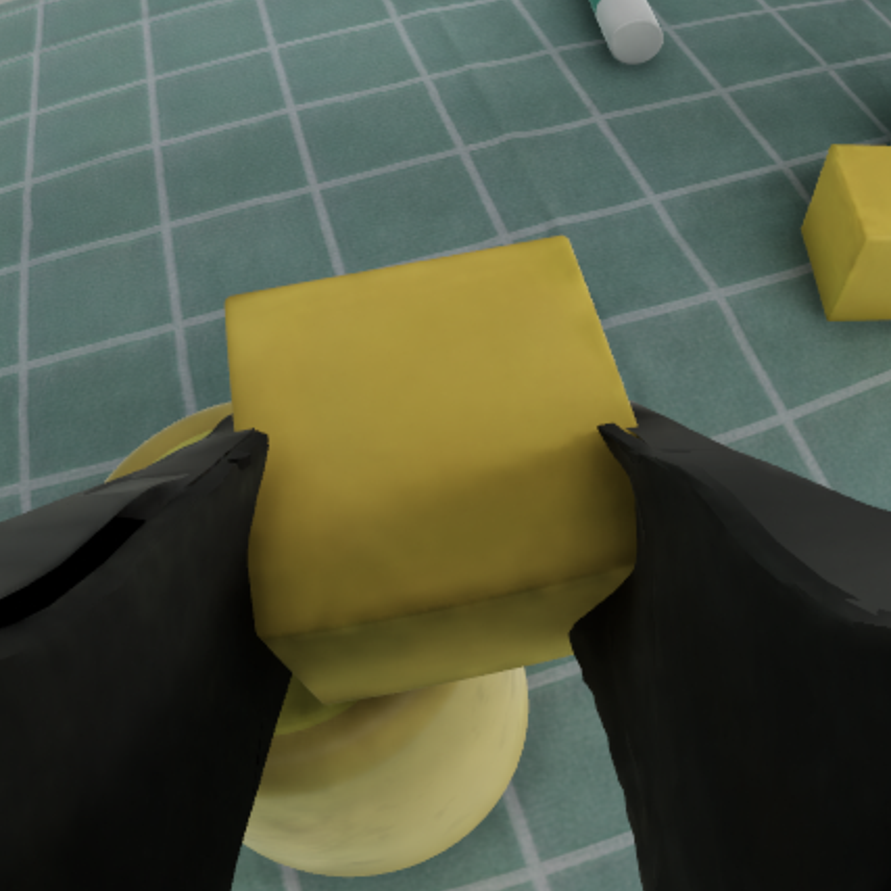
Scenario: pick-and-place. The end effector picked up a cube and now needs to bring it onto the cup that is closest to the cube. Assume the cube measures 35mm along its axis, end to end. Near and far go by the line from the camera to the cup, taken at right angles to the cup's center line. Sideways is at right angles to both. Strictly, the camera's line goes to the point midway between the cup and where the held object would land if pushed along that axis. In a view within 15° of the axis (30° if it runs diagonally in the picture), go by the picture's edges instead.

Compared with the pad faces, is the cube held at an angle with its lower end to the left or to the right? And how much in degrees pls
0.0°
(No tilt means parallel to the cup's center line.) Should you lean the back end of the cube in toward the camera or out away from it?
away
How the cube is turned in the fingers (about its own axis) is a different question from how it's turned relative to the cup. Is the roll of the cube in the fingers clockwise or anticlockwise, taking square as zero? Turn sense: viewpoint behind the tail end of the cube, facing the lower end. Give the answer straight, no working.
Anticlockwise
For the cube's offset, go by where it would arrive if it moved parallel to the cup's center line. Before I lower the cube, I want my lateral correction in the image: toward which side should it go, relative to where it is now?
The left.
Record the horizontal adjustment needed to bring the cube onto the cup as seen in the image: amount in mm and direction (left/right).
22.7 mm left
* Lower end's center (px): (441, 545)
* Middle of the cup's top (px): (255, 571)
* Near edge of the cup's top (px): (326, 768)
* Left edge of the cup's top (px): (64, 634)
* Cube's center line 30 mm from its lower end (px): (433, 438)
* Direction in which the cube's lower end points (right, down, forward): [0.06, 0.61, 0.79]
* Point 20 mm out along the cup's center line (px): (214, 507)
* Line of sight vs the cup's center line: 24.2°
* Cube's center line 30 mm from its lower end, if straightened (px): (427, 426)
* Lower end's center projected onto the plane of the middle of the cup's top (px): (442, 556)
